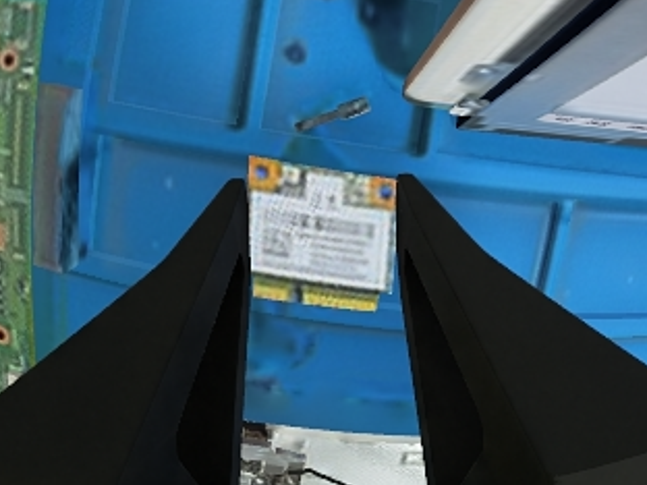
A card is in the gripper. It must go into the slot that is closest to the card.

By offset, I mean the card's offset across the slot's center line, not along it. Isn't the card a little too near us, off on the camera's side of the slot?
Yes
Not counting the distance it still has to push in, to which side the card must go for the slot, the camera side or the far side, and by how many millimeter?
To the far side, 3.8 mm.
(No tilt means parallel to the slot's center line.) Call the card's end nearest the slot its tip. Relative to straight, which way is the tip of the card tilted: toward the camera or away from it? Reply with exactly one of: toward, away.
away
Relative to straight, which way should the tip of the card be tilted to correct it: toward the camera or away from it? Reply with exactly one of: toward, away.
toward
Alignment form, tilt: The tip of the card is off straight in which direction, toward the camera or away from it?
The tip is off straight by 9° away from the camera.
